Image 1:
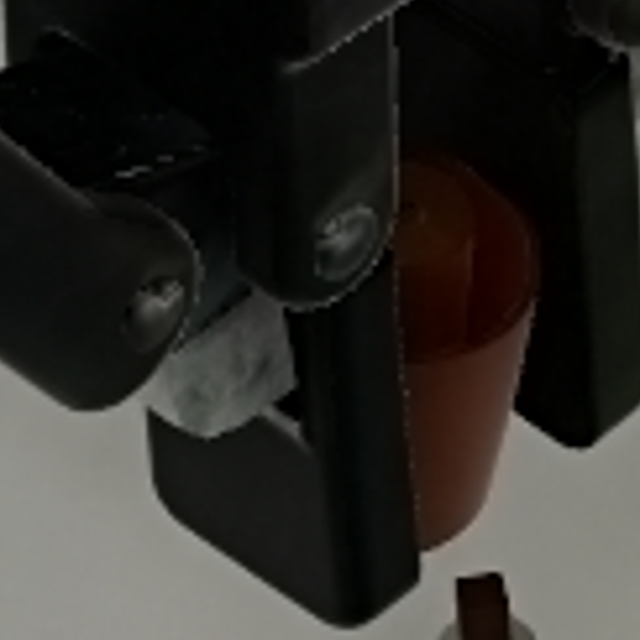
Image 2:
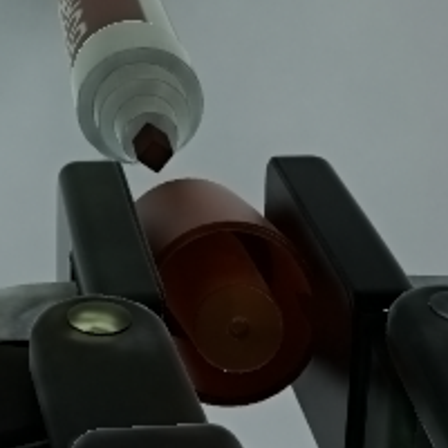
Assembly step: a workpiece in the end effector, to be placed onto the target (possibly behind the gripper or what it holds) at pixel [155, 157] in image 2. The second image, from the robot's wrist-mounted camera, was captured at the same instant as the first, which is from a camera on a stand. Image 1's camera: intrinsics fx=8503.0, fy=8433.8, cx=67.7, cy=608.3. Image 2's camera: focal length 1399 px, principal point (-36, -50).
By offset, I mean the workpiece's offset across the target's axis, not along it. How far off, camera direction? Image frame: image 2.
8.2 mm too far from the camera.
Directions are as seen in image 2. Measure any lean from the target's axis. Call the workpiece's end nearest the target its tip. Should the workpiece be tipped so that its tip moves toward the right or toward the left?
Its tip should move toward the right.
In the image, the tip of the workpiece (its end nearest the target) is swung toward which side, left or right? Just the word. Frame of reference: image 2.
left
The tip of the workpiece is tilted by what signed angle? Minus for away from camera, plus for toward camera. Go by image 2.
-12°
